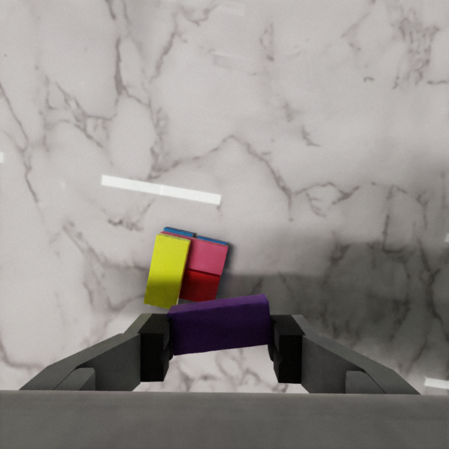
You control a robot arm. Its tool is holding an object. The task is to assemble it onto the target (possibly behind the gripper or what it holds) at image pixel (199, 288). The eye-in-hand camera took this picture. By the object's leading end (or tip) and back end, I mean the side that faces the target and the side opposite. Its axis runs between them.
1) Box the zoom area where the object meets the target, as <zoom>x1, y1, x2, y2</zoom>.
<zoom>140, 220, 310, 390</zoom>
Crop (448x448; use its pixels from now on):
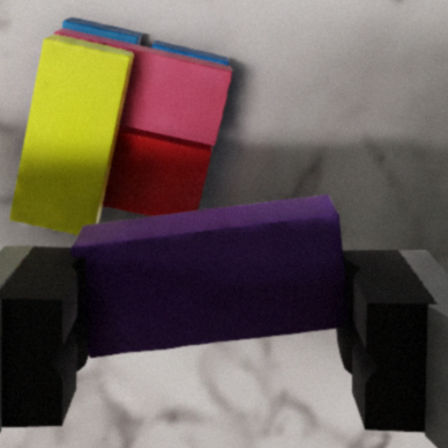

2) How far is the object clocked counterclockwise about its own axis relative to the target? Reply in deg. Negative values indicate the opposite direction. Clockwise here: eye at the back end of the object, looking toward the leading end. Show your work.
Across its leading end, its midline runs from (90, 276) to (335, 246)
Matched to the target, that would run from (91, 235) to (332, 287)
So it's rolled about 20° counterclockwise
=> 20

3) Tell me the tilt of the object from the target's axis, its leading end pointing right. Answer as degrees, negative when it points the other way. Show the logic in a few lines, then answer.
Leading end at (212, 261)
10 mm back along its center line: (211, 301)
If it were straight, that would be at (212, 301)
The difference has a component of 0.7 px left
At about 6.5 px/mm, that's 0.7 / 6.5 = 0.1 mm
Its back end leans asin(0.1 / 10) = 1° that way, so its leading end points right
=> 1

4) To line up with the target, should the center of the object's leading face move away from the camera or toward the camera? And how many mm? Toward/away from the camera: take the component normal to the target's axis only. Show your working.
Leading end at (212, 261), target at (157, 179)
Gap along the axis ≈ 32.5 mm
Pushed straight on, it lands at (213, 178)
Its miss has a component of 8.8 px toward the camera
Scale that way ≈ 3.99 px/mm
Offset = 8.8 / 3.99 = 2.2 mm
=> 2.2 mm away

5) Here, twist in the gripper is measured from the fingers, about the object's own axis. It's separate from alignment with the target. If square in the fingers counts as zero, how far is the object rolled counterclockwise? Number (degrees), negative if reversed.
8

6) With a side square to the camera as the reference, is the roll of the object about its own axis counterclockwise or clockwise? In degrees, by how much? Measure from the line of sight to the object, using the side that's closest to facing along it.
9 degrees counterclockwise
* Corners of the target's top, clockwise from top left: (117, 130), (213, 151), (195, 227), (101, 207)
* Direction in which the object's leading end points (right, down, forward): [0.00, -0.10, 0.99]
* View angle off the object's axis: 33 degrees
